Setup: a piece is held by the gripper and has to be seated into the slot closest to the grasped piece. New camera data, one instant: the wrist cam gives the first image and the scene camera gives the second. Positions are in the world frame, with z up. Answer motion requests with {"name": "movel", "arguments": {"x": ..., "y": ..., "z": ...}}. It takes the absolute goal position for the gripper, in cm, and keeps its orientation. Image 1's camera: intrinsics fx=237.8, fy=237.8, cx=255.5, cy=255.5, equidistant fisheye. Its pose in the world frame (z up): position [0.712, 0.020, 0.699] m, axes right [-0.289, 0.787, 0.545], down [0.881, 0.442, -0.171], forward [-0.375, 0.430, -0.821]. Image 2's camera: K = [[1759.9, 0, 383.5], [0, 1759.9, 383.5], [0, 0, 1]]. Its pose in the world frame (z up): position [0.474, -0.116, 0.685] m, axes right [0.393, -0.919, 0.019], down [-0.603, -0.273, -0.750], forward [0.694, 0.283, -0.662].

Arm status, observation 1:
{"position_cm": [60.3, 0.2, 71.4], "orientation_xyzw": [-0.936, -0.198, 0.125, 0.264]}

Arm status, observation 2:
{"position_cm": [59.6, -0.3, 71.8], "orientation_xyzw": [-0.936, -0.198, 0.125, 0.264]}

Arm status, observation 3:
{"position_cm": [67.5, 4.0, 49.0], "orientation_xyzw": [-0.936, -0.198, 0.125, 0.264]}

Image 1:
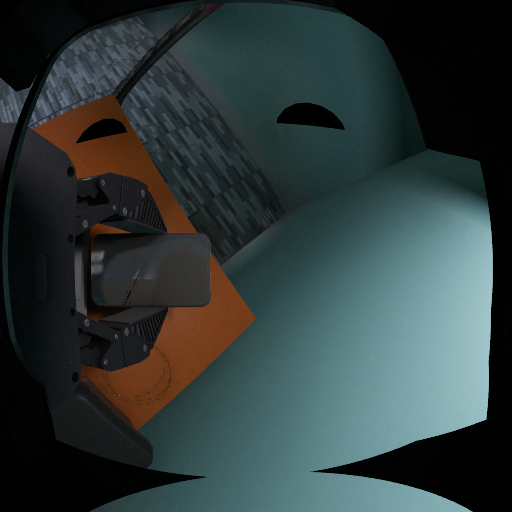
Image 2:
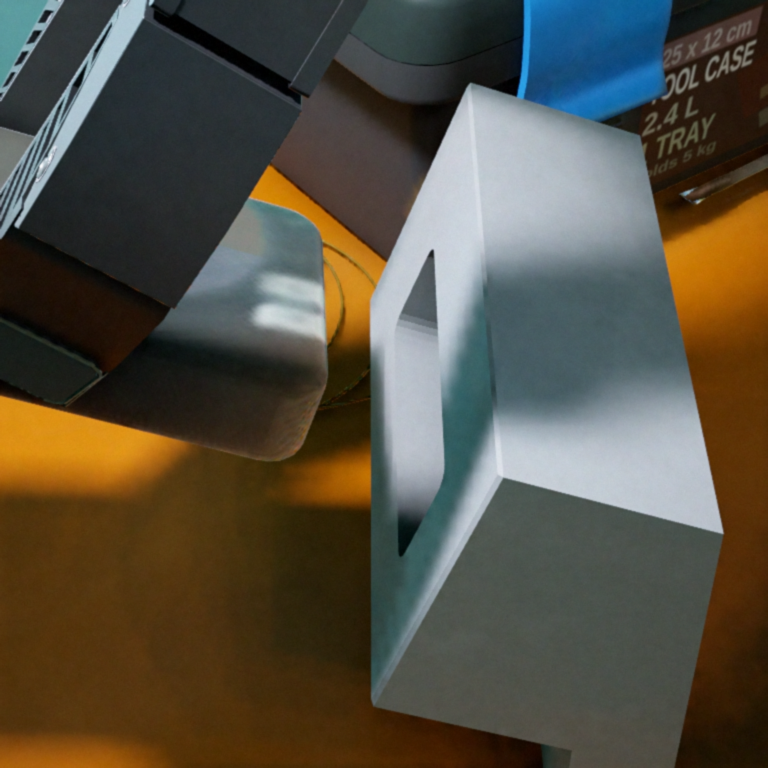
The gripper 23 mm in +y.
{"name": "movel", "arguments": {"x": 67.5, "y": 6.3, "z": 49.0}}
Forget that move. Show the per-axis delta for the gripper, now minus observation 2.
[7.9, 4.3, -22.8]
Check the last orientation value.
[-0.936, -0.198, 0.125, 0.264]
